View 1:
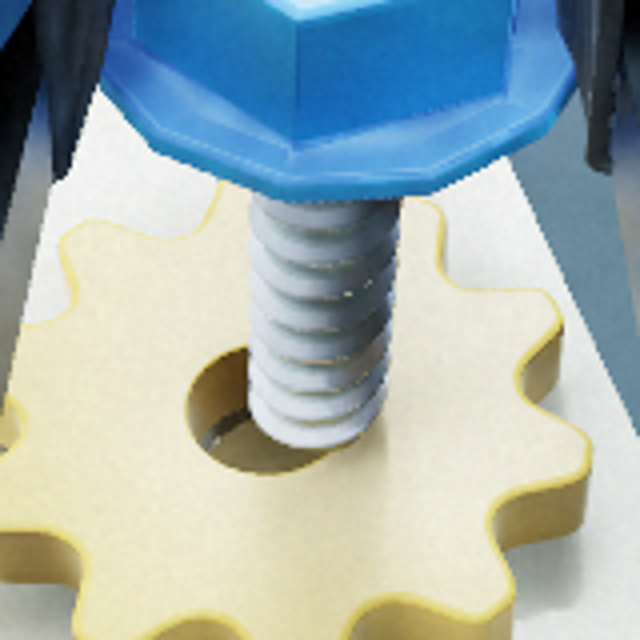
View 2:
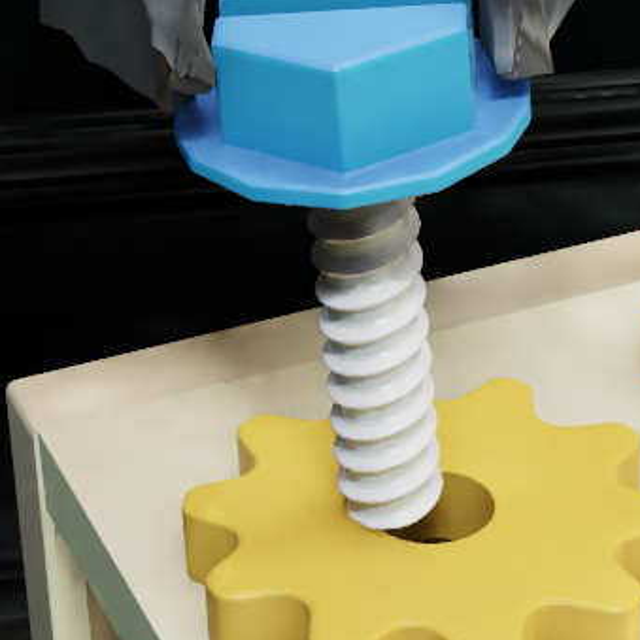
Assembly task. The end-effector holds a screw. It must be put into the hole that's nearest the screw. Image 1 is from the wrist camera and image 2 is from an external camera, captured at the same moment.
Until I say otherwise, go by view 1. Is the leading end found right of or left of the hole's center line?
Right
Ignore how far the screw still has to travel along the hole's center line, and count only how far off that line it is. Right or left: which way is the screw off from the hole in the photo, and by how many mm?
Right, 4 mm
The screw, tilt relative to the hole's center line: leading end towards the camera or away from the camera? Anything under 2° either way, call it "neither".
neither
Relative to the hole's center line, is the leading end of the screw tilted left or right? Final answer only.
Left
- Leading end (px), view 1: [317, 400]
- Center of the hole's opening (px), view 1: [268, 407]
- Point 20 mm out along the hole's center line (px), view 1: [253, 265]
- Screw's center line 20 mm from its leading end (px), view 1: [323, 253]
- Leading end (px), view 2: [393, 503]
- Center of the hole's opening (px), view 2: [431, 505]
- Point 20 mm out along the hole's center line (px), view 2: [428, 347]
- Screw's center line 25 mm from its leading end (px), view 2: [373, 306]
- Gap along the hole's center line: 1 mm
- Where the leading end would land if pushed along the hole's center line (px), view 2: [393, 510]
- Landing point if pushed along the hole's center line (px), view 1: [318, 405]
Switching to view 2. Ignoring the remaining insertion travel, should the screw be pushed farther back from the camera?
Yes.
